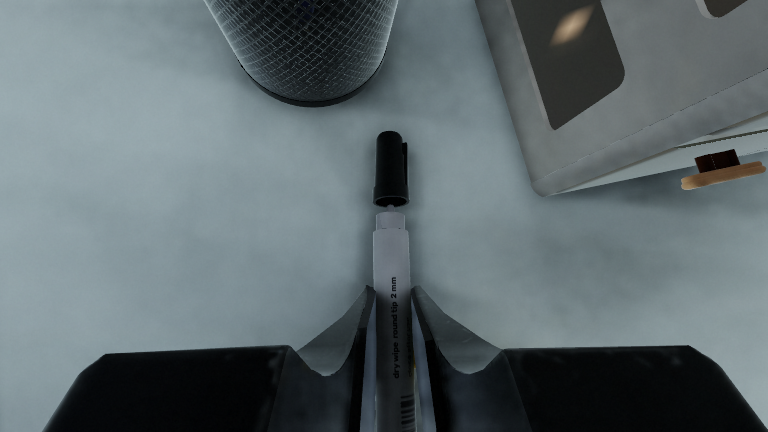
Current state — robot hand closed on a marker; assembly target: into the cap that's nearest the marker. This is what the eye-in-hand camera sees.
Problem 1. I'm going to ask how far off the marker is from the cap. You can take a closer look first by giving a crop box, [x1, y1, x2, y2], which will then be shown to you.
[310, 180, 450, 320]
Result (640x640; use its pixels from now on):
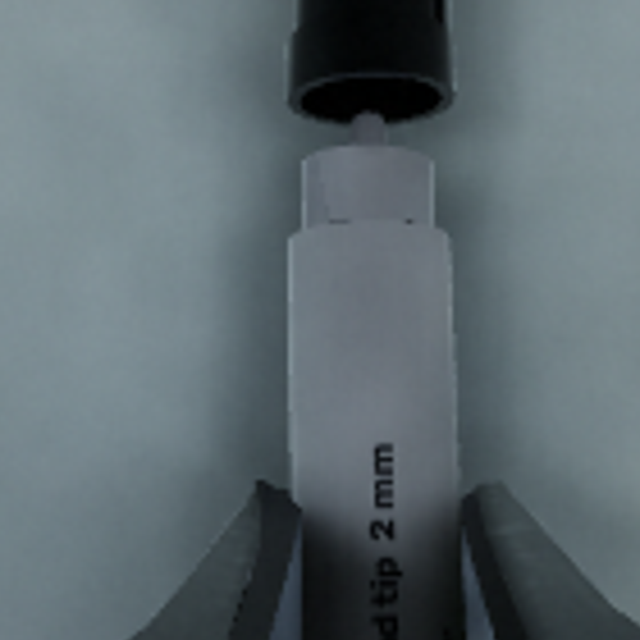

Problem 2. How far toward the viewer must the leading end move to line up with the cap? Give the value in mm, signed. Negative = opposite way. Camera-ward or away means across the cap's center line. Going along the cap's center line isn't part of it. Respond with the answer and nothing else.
2

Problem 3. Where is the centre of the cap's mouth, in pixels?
(371, 100)

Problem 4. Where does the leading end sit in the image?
(367, 112)

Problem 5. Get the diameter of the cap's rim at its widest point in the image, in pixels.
142 px

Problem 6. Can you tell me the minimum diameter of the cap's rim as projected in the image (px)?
47 px

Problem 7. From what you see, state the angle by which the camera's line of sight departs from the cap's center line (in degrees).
71 degrees

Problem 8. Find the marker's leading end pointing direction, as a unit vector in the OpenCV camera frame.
[-0.02, -0.96, 0.29]

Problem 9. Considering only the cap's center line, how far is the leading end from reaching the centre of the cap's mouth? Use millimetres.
1 mm

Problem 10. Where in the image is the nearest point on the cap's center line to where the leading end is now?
(371, 107)

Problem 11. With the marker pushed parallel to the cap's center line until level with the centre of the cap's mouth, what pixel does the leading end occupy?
(367, 106)

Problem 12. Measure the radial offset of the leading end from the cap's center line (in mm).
2 mm
